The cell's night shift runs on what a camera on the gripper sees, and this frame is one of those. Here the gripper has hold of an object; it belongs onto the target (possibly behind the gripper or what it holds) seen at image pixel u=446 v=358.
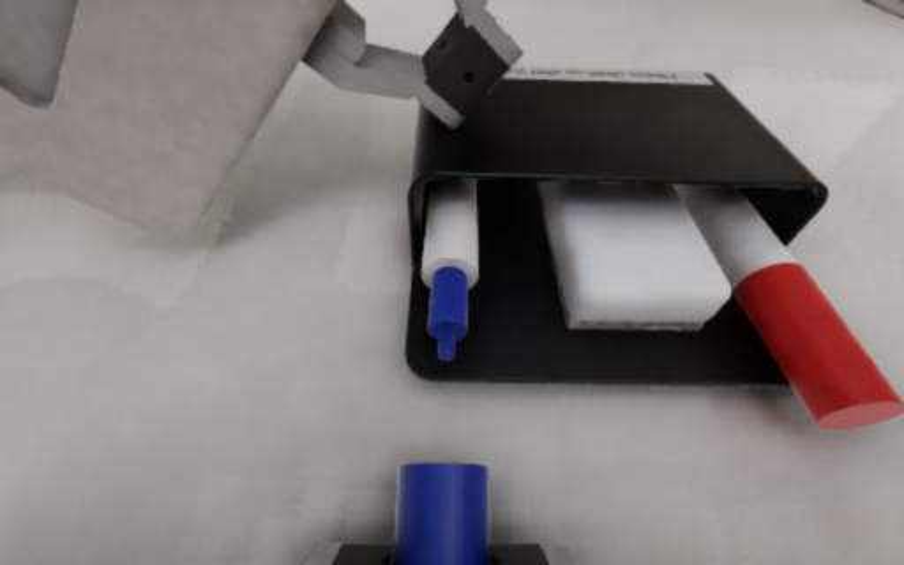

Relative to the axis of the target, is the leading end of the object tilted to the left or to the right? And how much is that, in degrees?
left, 0.5 degrees
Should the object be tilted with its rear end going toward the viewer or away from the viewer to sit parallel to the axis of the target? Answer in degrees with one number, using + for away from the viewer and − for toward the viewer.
-9.9
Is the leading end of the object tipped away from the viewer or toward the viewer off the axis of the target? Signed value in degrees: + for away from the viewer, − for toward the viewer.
-9.9
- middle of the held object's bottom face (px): (443, 467)
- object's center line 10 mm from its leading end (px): (442, 523)
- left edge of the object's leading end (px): (398, 467)
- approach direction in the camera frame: [0.01, -0.76, 0.65]
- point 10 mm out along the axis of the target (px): (445, 394)
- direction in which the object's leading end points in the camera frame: [0.01, -0.86, 0.50]
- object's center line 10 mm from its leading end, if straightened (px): (442, 522)
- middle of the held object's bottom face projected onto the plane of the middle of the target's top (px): (446, 354)
